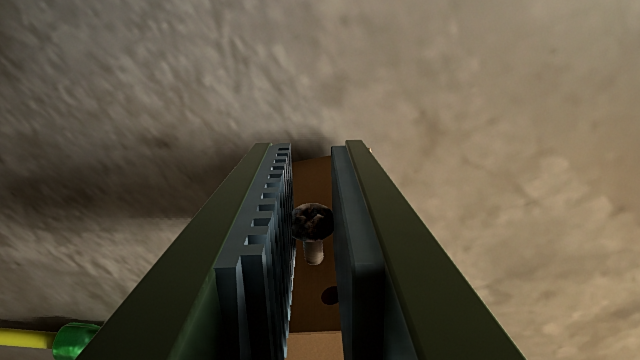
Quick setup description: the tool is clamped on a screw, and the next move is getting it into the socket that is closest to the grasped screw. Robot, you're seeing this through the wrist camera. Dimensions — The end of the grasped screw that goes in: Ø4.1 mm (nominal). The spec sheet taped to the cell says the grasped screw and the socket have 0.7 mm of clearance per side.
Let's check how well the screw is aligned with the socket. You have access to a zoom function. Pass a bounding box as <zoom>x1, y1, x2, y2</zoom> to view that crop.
<zoom>250, 160, 430, 340</zoom>
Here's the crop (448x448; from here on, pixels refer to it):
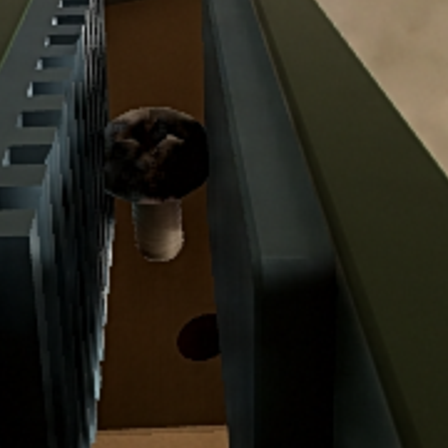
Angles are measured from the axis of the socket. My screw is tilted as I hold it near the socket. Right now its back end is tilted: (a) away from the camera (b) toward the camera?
b
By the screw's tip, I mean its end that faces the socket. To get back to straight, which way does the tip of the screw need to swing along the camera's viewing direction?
Toward the camera
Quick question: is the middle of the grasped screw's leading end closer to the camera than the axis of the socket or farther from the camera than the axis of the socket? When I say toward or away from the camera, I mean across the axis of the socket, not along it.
closer
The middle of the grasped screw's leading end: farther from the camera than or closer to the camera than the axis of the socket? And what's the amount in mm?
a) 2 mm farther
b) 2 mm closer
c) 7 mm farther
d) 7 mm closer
b
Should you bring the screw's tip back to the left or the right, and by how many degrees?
The right, 13°
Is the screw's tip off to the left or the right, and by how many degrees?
The left, 13°
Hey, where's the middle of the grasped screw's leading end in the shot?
[159, 245]
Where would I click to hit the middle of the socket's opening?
[204, 336]
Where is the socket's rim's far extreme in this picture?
[195, 317]
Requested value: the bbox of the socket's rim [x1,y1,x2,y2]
[177, 314, 231, 361]
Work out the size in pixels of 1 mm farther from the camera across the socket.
7.7
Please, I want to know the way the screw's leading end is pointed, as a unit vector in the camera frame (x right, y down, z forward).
[0.05, 0.80, 0.60]
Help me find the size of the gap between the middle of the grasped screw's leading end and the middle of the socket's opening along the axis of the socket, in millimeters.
15 mm
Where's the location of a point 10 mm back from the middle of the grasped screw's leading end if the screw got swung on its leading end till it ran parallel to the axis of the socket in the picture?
[122, 161]
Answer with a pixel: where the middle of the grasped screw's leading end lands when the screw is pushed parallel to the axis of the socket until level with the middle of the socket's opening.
[208, 355]
